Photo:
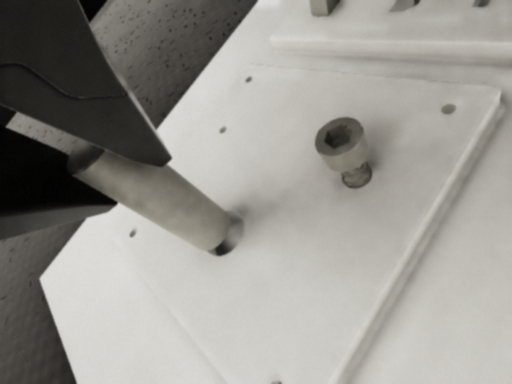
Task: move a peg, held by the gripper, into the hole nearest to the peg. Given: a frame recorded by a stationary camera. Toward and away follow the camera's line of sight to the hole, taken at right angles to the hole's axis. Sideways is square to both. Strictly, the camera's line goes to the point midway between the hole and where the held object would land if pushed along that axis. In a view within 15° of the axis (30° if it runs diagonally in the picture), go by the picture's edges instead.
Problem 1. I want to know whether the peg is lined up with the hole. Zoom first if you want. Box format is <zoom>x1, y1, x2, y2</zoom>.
<zoom>10, 60, 250, 300</zoom>
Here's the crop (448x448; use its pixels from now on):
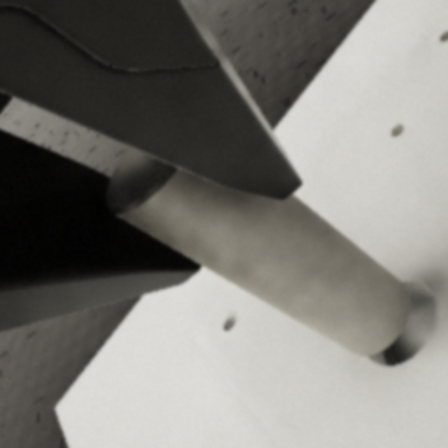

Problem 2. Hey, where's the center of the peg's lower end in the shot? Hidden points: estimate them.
(376, 316)

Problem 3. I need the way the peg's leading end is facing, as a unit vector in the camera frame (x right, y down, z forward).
[0.49, 0.50, 0.72]

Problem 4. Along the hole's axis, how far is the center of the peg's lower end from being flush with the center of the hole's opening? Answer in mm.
3.9 mm

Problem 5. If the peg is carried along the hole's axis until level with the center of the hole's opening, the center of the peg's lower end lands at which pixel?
(388, 324)

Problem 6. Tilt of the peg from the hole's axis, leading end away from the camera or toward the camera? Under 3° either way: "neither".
neither

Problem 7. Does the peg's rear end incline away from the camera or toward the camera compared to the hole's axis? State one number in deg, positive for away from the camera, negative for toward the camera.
0.5

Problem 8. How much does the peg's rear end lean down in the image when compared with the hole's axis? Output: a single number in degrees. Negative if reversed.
-1.0

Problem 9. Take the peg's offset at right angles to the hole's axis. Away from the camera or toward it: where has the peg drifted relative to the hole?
Away from it

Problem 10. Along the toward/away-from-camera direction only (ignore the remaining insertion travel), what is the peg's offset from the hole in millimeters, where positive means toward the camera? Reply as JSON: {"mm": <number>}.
{"mm": -1.7}

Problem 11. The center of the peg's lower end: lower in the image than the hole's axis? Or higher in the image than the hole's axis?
lower

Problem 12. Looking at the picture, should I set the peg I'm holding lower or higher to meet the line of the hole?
higher
